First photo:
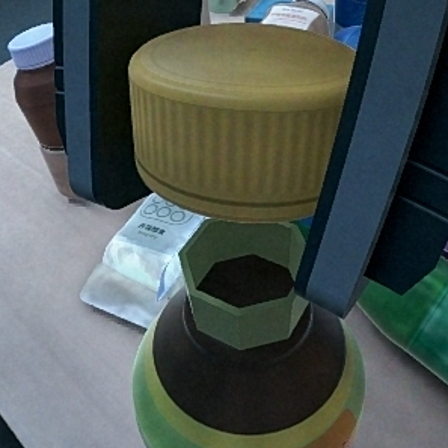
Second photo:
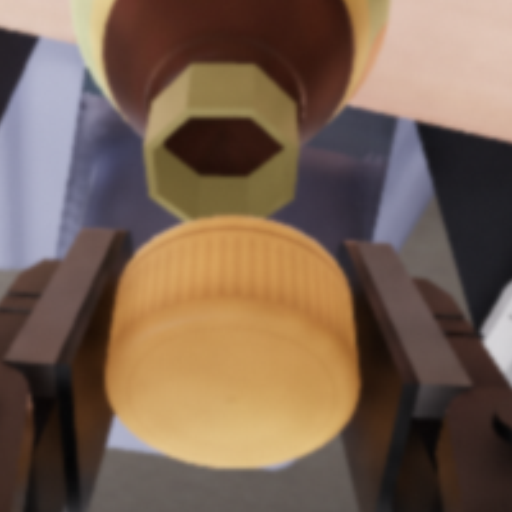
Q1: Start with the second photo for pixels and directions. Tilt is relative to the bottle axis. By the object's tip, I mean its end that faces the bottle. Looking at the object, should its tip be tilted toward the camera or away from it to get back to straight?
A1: toward
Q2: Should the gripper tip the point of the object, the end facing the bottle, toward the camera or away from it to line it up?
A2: Toward the camera
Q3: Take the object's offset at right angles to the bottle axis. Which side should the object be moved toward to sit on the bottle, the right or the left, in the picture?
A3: left
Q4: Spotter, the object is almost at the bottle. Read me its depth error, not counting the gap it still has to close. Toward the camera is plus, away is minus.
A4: -2 mm
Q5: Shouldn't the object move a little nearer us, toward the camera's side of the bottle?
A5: Yes
